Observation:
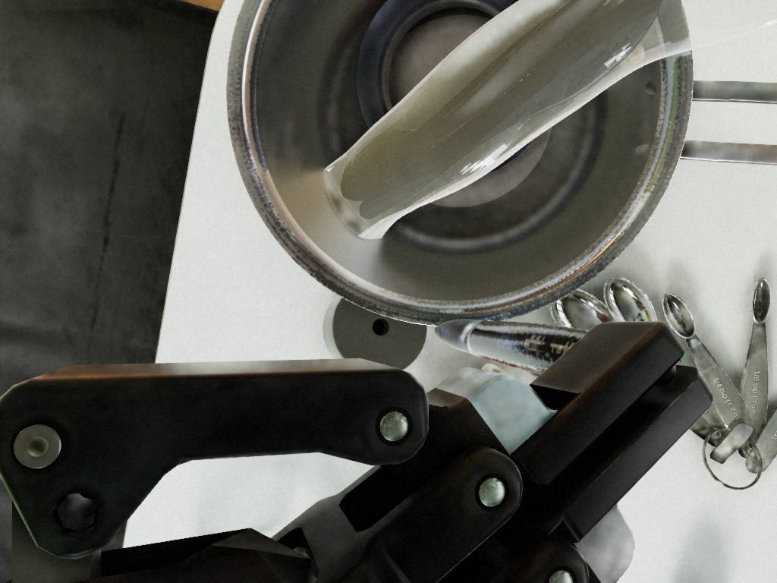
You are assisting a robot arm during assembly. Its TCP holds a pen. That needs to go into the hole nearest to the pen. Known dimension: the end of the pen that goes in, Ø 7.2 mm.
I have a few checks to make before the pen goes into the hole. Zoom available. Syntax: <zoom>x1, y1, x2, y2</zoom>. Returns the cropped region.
<zoom>360, 280, 500, 420</zoom>
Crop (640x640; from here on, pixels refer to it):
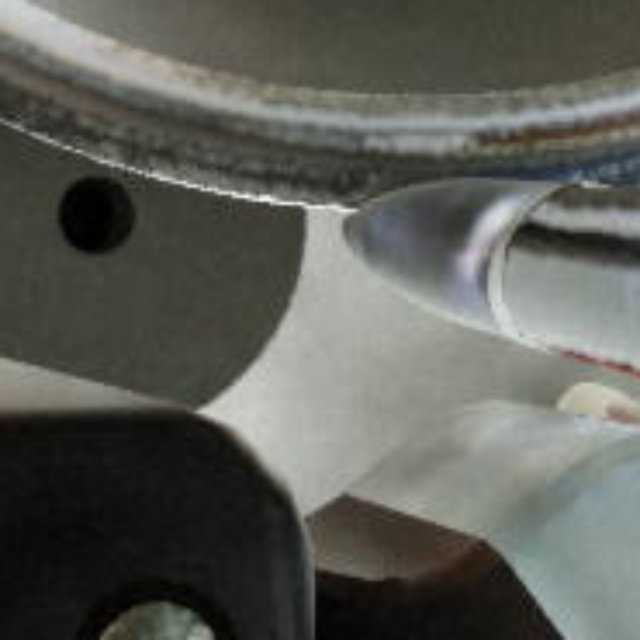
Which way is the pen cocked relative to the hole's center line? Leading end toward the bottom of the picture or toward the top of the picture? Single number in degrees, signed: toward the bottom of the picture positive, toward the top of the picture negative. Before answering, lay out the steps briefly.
Leading end at x=358, y=229
50 mm back along its center line: x=566, y=268
If it were straight, that would be at x=586, y=213
The difference has a component of 55.1 px toward the bottom of the picture
At about 14.26 px/mm, that's 55.1 / 14.26 = 3.9 mm
Its rear end leans asin(3.9 / 50) = 4° that way, so its leading end points toward the top of the picture
=> -4
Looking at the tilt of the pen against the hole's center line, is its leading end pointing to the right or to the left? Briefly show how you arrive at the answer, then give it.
Leading end at x=358, y=229
50 mm back along its center line: x=566, y=268
If it were straight, that would be at x=586, y=213
The difference has a component of 20.0 px to the left
At about 13.18 px/mm, that's 20.0 / 13.18 = 1.5 mm
Its rear end leans asin(1.5 / 50) = 2° that way, so its leading end points to the right
=> Right
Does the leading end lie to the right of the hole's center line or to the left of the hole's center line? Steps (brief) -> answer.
Leading end at x=358, y=229, hole at x=96, y=215
Gap along the axis ≈ 75.3 mm
Pushed straight in, it lands at x=144, y=245
Its miss has a component of 47.9 px to the right
Scale that way ≈ 8.58 px/mm
Offset = 47.9 / 8.58 = 5.6 mm
=> Right
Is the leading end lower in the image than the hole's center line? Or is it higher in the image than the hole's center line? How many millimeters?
3.4 mm lower
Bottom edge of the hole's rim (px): x=96, y=254
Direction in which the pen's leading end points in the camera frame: [-0.21, 0.01, 0.98]
